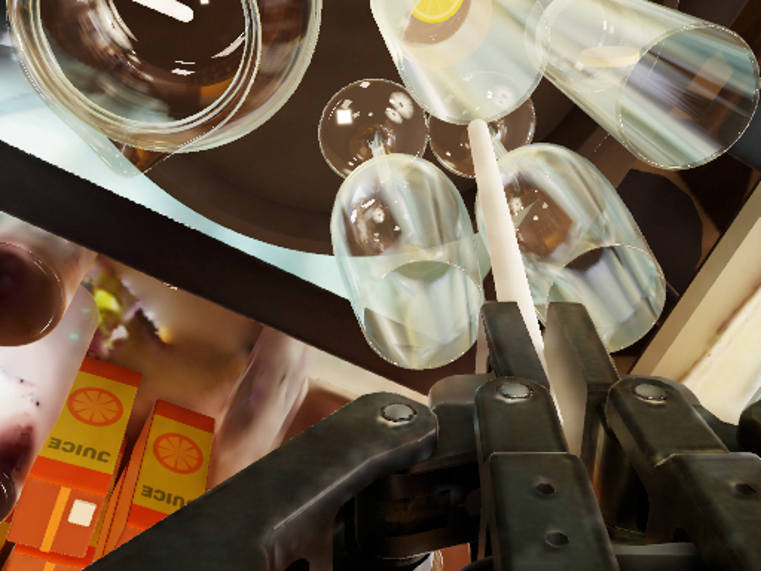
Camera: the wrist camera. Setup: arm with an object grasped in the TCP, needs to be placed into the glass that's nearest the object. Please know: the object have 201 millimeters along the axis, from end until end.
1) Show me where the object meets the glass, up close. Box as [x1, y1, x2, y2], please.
[300, 0, 710, 410]
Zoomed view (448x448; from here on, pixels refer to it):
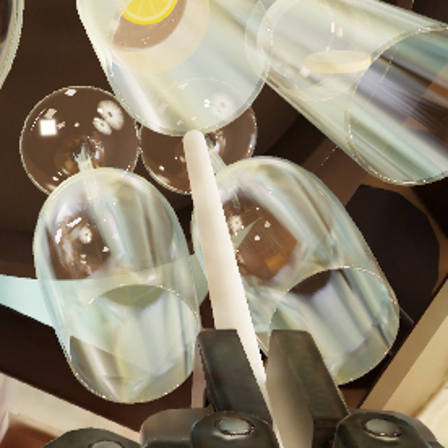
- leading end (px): [193, 140]
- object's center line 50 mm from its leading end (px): [203, 183]
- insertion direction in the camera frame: [-0.10, -0.44, 0.89]
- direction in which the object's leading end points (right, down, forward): [0.05, -0.44, 0.90]
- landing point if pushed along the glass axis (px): [192, 138]
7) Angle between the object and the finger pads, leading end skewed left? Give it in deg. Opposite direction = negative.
-3
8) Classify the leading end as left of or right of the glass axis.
right
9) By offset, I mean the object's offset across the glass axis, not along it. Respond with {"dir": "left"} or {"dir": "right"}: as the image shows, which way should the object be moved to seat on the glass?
{"dir": "left"}
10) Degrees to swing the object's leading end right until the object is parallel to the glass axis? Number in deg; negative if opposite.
-8
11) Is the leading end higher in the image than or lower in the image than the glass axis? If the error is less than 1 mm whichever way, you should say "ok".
lower
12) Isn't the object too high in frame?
No
